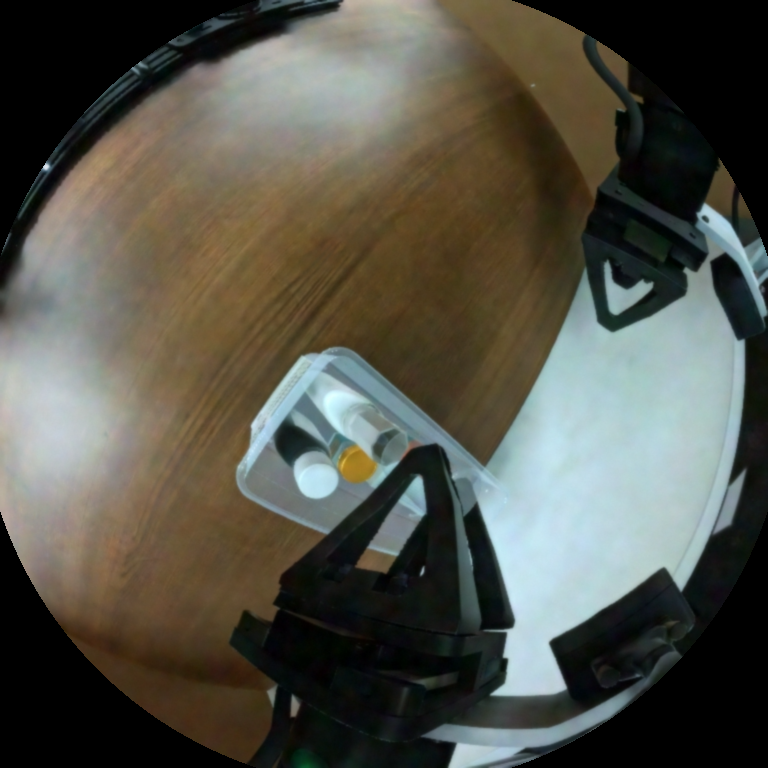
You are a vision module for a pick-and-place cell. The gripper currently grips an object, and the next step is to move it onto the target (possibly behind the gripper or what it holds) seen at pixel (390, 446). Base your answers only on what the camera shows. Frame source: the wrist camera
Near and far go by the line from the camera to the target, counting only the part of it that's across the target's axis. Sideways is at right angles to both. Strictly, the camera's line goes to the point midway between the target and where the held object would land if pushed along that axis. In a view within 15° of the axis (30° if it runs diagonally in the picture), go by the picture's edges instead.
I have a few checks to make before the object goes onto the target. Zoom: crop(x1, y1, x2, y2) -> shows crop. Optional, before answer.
crop(340, 400, 440, 500)
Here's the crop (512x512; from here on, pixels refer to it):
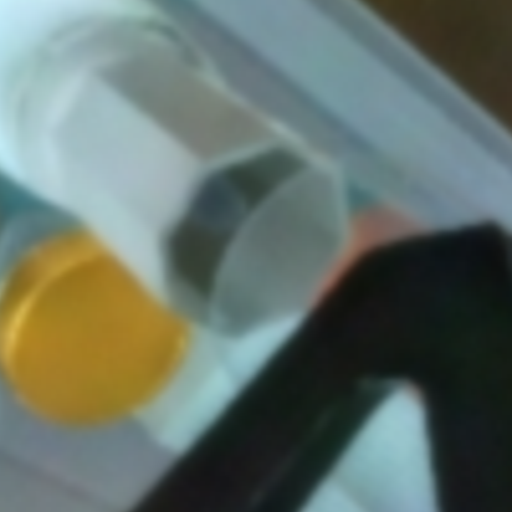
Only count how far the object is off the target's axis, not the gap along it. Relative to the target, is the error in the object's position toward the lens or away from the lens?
Away from the lens
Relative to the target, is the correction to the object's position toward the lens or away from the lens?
Toward the lens
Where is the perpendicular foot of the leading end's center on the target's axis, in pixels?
(309, 283)
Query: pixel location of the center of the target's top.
(257, 240)
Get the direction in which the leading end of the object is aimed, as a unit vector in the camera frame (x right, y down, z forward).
[-0.44, -0.22, 0.87]
